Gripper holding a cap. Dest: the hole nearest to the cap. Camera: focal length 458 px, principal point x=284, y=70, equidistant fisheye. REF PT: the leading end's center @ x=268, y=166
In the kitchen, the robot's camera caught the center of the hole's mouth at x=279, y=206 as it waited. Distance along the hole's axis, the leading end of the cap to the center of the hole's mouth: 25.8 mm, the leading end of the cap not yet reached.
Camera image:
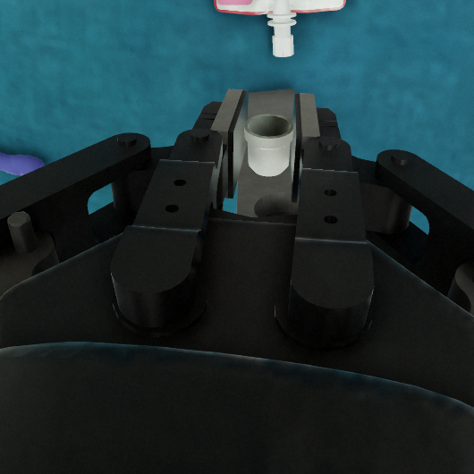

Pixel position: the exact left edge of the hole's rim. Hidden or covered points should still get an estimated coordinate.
x=253, y=209

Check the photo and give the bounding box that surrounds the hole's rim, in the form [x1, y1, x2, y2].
[254, 192, 304, 222]

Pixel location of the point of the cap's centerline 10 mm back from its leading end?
x=268, y=142

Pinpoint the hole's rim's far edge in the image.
x=277, y=192

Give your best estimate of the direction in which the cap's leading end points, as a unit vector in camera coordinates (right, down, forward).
[-0.03, 0.92, 0.38]

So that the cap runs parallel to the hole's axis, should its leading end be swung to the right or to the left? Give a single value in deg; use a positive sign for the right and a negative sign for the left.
6

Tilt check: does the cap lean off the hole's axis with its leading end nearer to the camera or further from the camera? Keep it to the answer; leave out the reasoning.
further

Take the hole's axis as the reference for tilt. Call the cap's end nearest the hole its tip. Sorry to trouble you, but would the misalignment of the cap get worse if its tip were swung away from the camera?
Yes

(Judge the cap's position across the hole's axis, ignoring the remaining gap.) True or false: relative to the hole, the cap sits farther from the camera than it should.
False

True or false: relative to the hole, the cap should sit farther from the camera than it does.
True

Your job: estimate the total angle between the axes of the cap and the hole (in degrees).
7°
